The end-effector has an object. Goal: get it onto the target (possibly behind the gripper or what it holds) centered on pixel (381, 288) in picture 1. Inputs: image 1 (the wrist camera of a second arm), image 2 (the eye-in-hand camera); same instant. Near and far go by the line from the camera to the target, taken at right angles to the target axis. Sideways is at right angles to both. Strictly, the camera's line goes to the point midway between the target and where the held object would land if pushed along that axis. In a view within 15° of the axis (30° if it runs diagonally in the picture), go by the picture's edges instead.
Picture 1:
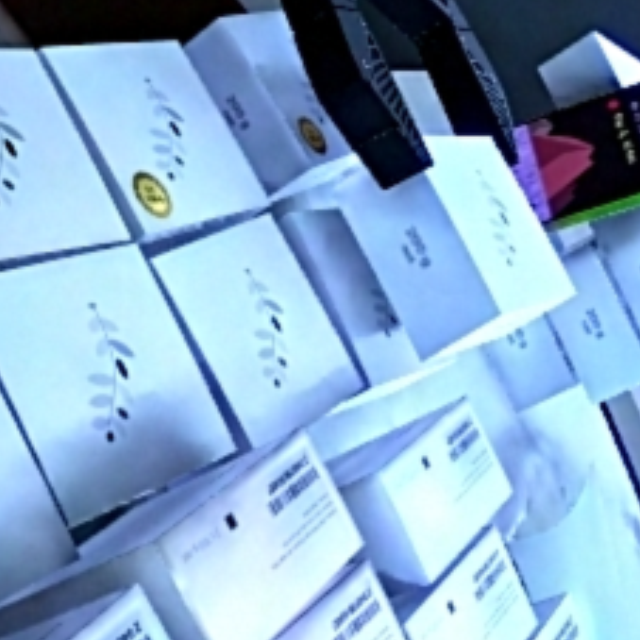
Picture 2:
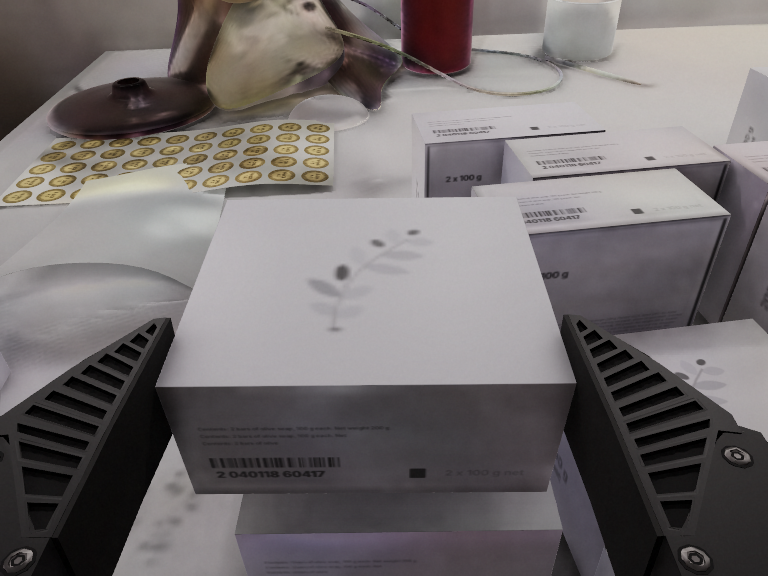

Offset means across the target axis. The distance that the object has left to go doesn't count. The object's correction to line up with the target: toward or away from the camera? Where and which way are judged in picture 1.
Toward

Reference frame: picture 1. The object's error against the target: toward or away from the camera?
Away

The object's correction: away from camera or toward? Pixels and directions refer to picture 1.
Toward the camera.

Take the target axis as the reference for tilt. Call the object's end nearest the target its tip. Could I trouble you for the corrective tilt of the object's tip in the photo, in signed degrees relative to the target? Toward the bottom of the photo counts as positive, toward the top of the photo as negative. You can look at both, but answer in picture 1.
-3°

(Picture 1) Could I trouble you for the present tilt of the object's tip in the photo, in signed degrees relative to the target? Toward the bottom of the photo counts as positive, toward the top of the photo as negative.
+3°

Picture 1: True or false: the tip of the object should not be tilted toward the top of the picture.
False
